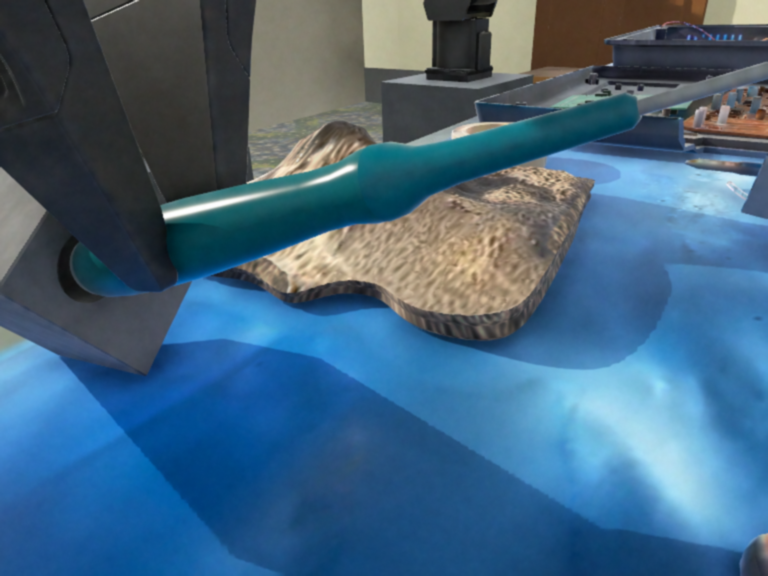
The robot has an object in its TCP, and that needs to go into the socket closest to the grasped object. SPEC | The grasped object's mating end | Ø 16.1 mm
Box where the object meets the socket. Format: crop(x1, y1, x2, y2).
crop(0, 120, 360, 480)
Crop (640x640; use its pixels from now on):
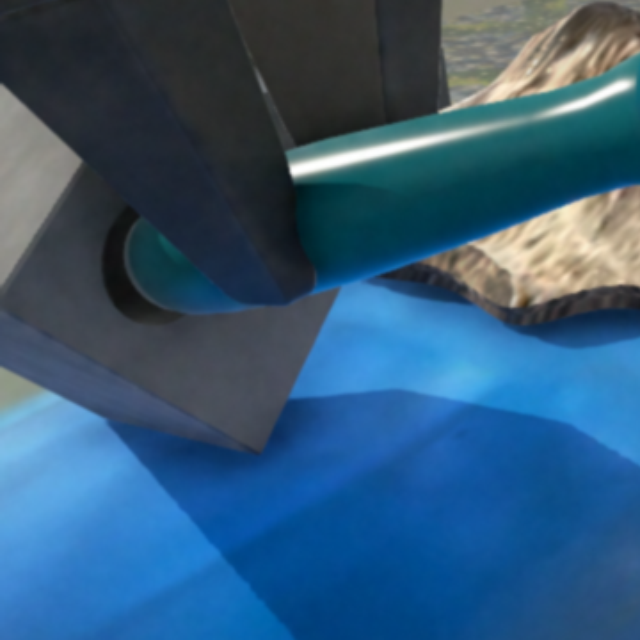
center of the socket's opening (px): x=162, y=259
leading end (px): x=171, y=261
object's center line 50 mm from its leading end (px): x=427, y=186
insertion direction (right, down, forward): [-0.93, -0.14, 0.33]
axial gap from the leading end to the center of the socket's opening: 1.8 mm
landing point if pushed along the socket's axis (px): x=160, y=259
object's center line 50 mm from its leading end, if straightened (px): x=511, y=317
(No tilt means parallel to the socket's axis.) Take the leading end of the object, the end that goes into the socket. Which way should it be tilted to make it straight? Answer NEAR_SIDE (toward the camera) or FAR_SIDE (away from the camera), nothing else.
NEAR_SIDE
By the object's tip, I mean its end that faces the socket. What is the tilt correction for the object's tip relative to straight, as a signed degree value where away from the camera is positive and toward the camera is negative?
-18°
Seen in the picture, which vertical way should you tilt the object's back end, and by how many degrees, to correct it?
Down, 13°
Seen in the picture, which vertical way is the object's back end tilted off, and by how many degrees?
Up, 13°
